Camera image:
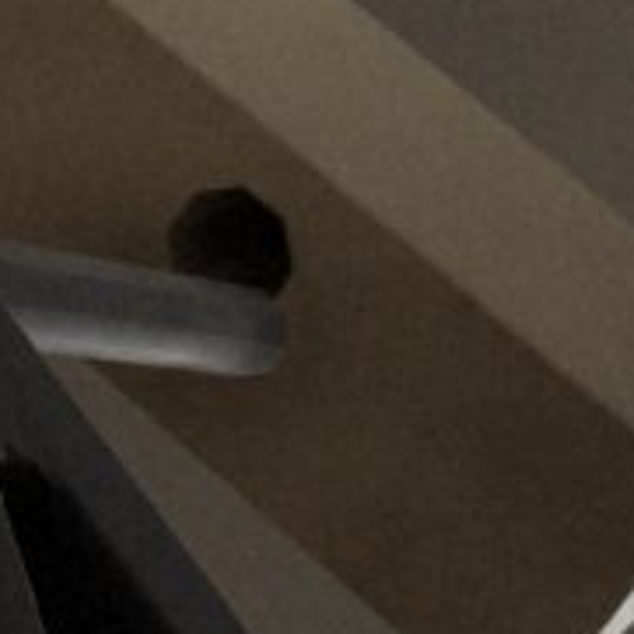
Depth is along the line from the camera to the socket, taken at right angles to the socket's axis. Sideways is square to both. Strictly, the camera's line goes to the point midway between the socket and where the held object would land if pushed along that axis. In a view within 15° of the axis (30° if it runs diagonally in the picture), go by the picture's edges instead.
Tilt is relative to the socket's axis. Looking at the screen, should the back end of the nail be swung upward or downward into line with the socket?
downward
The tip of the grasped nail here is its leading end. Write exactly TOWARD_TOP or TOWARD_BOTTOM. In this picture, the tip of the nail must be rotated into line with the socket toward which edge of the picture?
TOWARD_TOP
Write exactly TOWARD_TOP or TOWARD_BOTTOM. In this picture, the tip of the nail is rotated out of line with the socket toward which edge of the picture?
TOWARD_BOTTOM
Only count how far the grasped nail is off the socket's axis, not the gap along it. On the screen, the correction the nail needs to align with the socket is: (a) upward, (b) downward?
(a) upward
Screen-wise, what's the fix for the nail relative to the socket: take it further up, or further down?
Take it further up on the screen.
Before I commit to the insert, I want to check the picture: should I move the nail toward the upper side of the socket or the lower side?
Move it toward the upper side in the picture.
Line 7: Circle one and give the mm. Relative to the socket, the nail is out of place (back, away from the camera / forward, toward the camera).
Forward, toward the camera, 4.6 mm
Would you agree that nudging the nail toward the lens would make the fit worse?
Yes
